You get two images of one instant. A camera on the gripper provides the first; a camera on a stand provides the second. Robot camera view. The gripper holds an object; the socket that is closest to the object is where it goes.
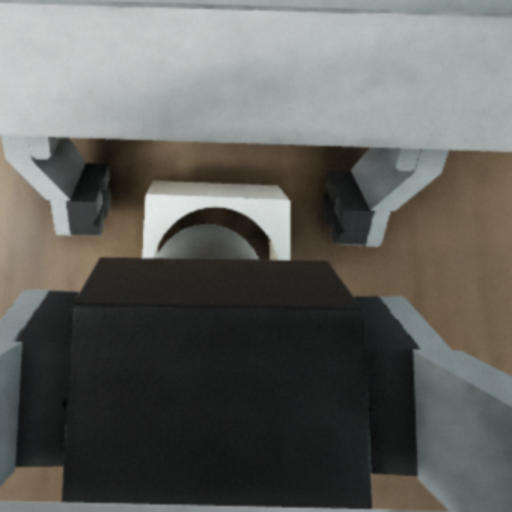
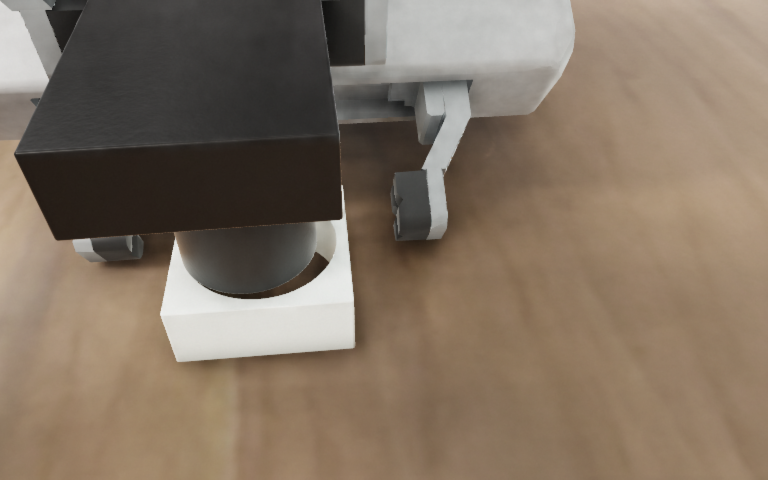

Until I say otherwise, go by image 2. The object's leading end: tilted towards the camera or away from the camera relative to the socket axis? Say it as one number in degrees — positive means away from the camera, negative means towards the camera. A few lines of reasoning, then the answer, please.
If it were straight, the object would be seen about 47° from end-on
It's seen about 46° from end-on
Its rear end leans 47 - 46 = 1° towards the camera, so its leading end points away from the camera
Answer: +1
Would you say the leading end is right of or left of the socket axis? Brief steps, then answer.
Leading end at [250, 244], socket at [261, 242]
Gap along the axis ≈ 1.4 mm
Pushed straight in, it lands at [251, 248]
Its miss has a component of 11.1 px left
Scale that way ≈ 3.74 px/mm
Offset = 11.1 / 3.74 = 3.0 mm
Answer: left
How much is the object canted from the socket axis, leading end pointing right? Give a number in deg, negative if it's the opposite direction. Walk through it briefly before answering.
Leading end at [250, 244]
50 mm back along its center line: [219, 78]
If it were straight, that would be at [219, 76]
The difference has a component of 0.0 px left
At about 4.78 px/mm, that's 0.0 / 4.78 = 0.0 mm
Its rear end leans asin(0.0 / 50) = 0° that way
Answer: 0
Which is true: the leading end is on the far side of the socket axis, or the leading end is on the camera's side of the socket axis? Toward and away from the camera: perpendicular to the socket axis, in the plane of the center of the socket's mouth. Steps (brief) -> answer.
Image 2: leading end at [250, 244], socket at [261, 242]
Image 1: leading end at [207, 284], socket at [215, 275]
Let g be the gap along the axis, d the offset away from image 2's camera, and s the offset to the right in image 2
s ≈ -3.0 mm
In image 2 it looks 0.0 mm out along the axis: 0.73 g + 0.68 d + 0.01 s = 0.0
In image 1 it looks 2.1 mm out along the axis: 0.4 g - 0.92 d - 0.03 s = 2.1
Solving: g = 1.5 mm, d = -1.5 mm
Answer: camera's side
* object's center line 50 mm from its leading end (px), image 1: [212, 421]
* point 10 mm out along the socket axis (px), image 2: [256, 214]
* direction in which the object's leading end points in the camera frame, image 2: [-0.02, 0.71, 0.70]
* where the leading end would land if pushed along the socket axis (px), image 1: [207, 281]
